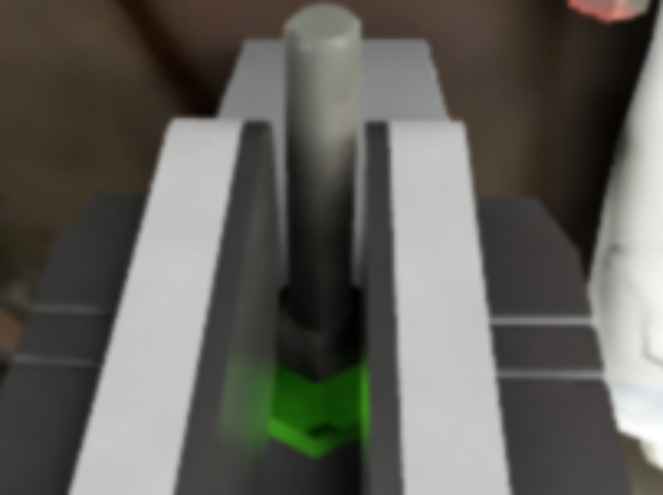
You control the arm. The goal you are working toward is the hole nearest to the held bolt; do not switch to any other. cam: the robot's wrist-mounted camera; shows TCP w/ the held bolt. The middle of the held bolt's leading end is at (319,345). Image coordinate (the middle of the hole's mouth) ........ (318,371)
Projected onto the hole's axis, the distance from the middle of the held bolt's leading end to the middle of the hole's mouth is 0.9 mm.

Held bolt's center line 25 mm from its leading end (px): (316,88)
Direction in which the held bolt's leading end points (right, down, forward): [0.03, 0.74, 0.67]
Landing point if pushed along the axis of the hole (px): (319,352)
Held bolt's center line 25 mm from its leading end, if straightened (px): (310,109)

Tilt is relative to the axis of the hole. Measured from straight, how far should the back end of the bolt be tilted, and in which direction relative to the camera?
5°, toward the camera

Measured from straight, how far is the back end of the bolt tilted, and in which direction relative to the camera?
5°, away from the camera

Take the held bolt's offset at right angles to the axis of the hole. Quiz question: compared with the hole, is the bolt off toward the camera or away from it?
Away from it

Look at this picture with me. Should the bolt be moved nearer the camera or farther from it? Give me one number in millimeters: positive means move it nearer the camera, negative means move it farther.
+2.0 mm

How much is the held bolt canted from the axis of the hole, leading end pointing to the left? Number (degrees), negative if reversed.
+1
